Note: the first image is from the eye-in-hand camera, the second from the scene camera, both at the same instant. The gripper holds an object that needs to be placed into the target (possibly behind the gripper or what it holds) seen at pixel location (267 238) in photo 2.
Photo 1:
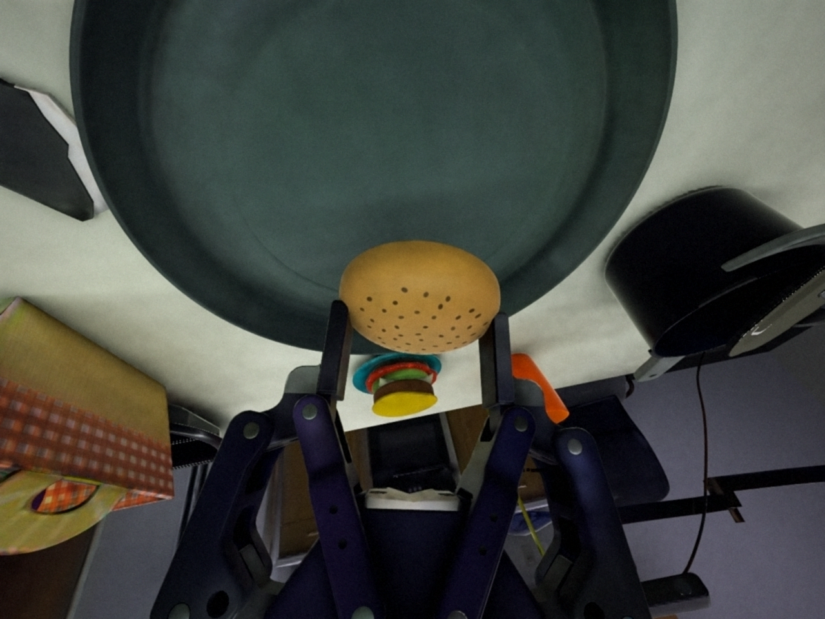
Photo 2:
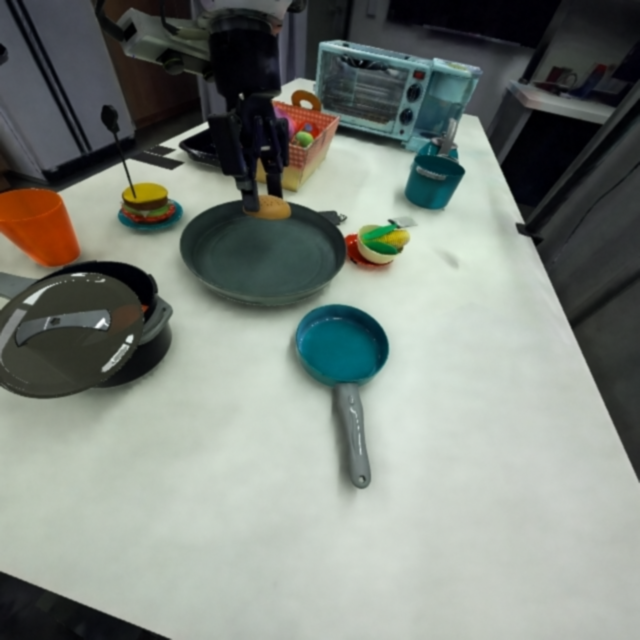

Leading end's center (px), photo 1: (419, 294)
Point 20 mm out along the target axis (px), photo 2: (267, 226)
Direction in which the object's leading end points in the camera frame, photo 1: [0.08, -0.83, 0.56]
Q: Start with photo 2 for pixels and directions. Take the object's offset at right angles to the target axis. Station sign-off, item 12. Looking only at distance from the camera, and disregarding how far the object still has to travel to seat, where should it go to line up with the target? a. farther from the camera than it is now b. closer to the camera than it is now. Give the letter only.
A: b
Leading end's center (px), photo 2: (267, 212)
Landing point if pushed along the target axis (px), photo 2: (267, 237)
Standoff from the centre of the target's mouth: 42 mm
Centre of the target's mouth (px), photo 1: (407, 231)
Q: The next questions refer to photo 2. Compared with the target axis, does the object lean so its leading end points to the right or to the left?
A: Left
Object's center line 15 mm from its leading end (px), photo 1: (417, 323)
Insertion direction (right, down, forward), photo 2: [-0.12, 0.64, 0.76]
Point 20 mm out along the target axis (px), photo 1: (414, 257)
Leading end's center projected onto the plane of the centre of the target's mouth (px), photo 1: (404, 233)
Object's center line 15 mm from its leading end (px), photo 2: (267, 201)
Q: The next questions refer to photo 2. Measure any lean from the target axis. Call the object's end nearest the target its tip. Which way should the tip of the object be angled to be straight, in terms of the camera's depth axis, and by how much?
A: Away from the camera, 14°
